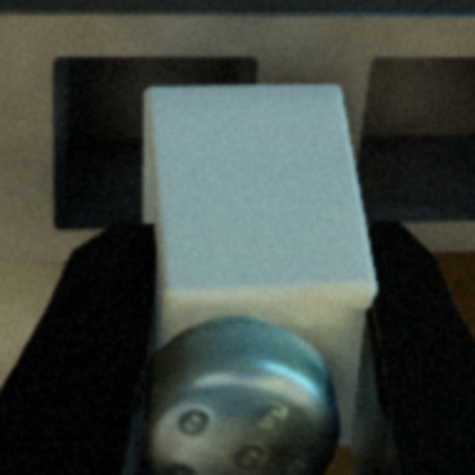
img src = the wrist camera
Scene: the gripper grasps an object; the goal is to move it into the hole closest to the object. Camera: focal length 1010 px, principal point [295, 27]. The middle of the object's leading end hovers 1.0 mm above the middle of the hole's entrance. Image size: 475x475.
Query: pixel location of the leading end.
[239, 167]
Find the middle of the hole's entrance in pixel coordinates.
[153, 145]
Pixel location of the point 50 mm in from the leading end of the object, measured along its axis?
[257, 356]
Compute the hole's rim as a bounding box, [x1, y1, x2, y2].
[48, 56, 257, 230]
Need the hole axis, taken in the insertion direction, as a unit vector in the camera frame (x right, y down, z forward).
[-0.13, -0.39, 0.91]
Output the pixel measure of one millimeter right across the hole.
5.6
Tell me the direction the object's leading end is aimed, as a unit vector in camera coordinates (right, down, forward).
[-0.10, -0.40, 0.91]
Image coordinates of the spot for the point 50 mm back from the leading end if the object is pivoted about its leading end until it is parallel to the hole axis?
[266, 355]
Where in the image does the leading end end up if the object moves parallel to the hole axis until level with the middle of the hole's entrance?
[238, 164]
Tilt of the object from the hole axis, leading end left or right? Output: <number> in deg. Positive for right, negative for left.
1
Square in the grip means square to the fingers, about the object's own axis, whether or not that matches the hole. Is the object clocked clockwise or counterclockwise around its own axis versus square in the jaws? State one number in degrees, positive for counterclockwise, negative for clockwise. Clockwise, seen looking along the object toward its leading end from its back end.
1
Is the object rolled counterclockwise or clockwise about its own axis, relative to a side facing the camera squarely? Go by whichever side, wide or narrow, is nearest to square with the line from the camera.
Clockwise
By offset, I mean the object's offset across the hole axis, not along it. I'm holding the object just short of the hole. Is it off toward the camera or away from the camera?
It's off away from the camera.
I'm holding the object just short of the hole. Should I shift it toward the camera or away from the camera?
I should shift it toward the camera.
